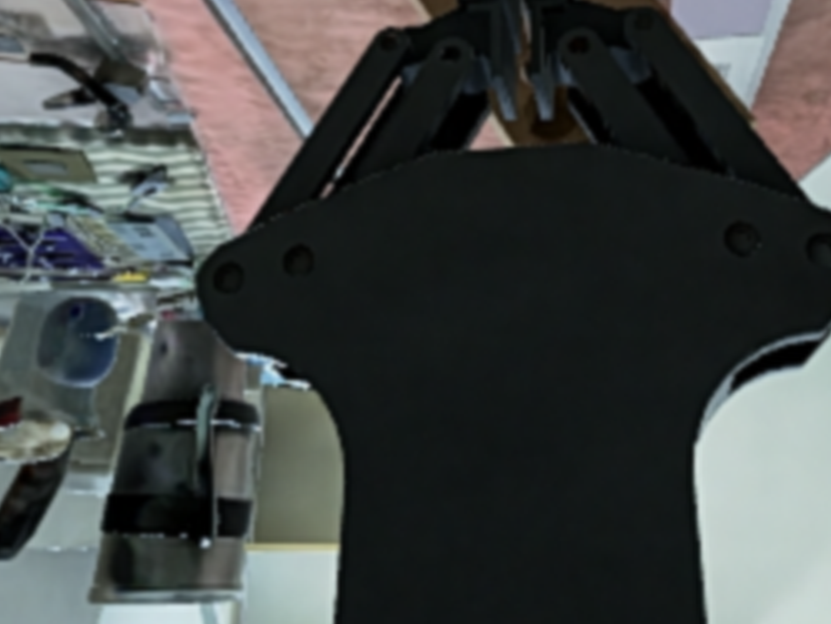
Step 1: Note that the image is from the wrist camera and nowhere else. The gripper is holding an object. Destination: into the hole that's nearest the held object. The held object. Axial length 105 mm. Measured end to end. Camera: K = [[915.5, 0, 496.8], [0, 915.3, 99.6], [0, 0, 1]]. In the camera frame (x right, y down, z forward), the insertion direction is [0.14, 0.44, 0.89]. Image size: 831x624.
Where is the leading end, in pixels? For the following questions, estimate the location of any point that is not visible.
(544, 73)

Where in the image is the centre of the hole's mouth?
(551, 112)

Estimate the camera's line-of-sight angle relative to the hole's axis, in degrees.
26

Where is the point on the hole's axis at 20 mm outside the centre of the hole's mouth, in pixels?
(542, 70)

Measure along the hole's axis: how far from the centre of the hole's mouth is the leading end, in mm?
13.7 mm

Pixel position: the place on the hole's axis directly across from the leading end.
(545, 84)

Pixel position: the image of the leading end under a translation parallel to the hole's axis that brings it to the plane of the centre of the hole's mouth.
(550, 102)

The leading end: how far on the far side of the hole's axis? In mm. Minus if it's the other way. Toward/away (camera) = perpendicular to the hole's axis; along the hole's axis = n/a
2.6

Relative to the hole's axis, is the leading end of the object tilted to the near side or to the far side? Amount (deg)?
Unclear from this view: probably between 42 deg to the near side and 2 deg to the far side. A closer look or another angle would help.

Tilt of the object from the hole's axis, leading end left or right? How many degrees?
Hard to tell from this view: probably between 19 deg left and 24 deg right. A closer look or another angle would help.
